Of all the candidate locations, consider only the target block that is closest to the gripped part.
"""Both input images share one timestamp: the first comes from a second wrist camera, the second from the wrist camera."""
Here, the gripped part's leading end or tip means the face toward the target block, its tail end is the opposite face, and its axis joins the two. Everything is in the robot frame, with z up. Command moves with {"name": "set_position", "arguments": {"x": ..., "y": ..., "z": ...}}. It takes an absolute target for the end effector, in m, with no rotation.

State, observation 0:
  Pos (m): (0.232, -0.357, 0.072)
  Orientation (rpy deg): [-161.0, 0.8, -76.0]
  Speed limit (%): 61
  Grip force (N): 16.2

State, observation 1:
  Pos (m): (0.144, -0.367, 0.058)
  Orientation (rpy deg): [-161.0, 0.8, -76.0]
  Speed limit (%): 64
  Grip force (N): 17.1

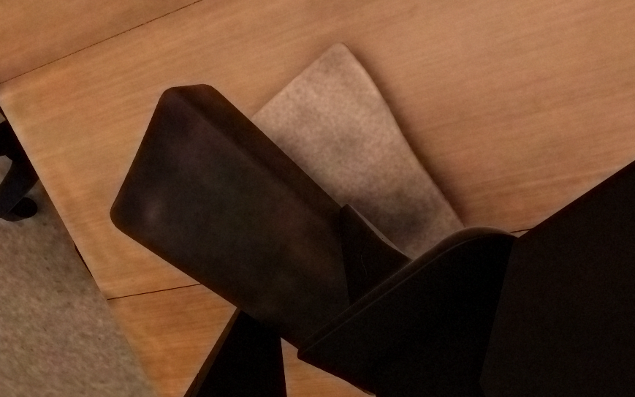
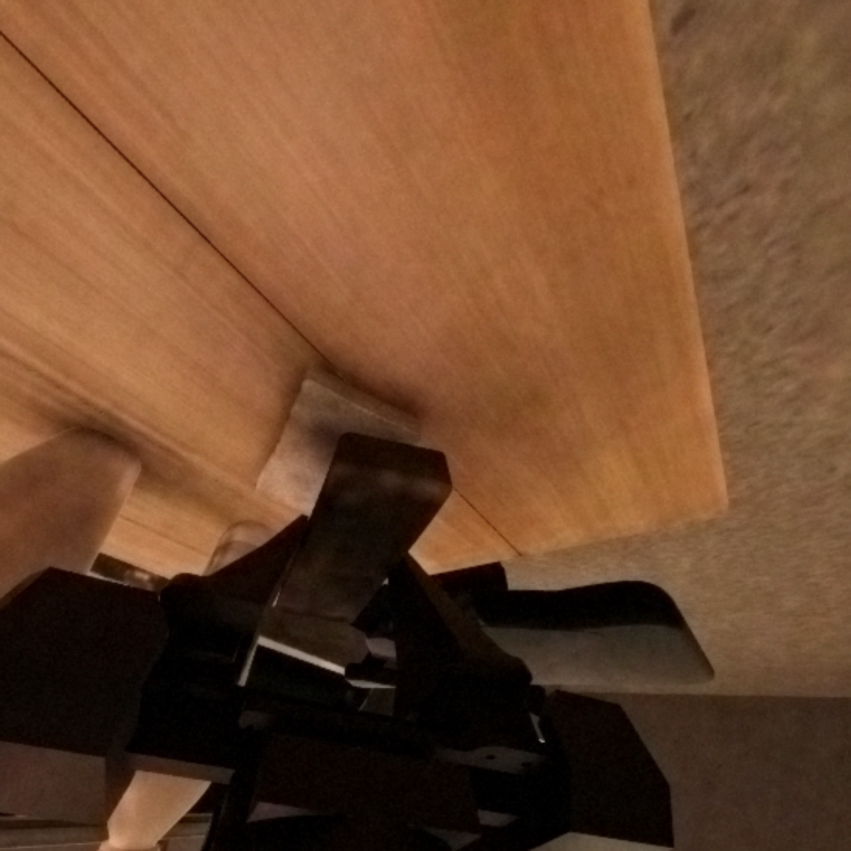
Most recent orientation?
[-161.0, 0.8, -76.0]
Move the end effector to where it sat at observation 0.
{"name": "set_position", "arguments": {"x": 0.232, "y": -0.357, "z": 0.072}}
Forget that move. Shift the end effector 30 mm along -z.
{"name": "set_position", "arguments": {"x": 0.144, "y": -0.367, "z": 0.028}}
